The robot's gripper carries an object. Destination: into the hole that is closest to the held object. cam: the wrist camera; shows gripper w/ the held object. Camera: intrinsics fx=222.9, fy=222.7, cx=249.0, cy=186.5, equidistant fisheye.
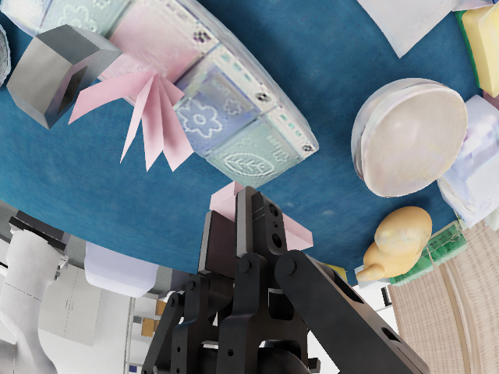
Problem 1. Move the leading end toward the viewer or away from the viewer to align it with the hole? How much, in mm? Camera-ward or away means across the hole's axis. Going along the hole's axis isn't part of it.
away, 1.6 mm
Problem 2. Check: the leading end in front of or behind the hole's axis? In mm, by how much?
in front, 1.6 mm
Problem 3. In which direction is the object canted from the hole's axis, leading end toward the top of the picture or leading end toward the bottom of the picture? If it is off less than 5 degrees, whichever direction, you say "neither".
neither
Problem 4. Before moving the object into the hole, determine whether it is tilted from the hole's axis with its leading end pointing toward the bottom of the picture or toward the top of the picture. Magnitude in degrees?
down, 1 degree
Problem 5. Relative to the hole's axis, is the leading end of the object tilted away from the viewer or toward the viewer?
away
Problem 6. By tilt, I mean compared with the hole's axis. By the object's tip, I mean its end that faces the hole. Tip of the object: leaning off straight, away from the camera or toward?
Away
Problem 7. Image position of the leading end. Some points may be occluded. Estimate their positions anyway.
[221, 195]
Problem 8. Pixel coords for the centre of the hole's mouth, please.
[71, 89]
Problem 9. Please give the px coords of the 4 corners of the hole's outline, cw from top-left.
[72, 75], [89, 63], [71, 100], [56, 115]
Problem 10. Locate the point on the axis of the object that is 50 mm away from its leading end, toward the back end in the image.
[280, 230]
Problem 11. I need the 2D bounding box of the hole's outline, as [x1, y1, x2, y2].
[56, 63, 89, 115]
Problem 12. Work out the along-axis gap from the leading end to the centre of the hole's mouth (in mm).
87.8 mm
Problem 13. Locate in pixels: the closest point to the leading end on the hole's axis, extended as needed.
[221, 193]
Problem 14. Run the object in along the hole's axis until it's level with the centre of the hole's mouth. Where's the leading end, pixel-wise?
[70, 90]
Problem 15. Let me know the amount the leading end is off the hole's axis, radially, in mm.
1.7 mm
